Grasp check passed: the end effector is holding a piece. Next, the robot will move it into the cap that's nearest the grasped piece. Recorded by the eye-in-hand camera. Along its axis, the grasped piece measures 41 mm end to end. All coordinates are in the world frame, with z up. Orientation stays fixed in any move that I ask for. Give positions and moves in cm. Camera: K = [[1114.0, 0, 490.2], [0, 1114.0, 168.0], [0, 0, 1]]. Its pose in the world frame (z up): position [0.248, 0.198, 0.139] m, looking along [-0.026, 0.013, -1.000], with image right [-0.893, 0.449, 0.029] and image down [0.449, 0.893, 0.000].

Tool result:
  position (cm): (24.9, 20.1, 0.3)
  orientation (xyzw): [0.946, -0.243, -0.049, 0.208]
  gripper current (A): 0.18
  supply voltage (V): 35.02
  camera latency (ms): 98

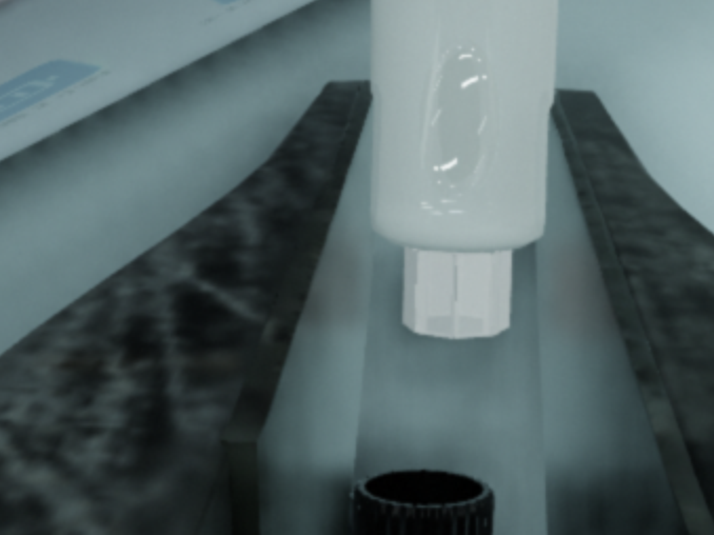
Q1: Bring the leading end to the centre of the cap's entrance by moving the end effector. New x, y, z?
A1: (26.1, 21.6, 0.3)
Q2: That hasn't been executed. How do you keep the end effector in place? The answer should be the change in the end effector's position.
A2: (0.0, 0.0, 0.0)
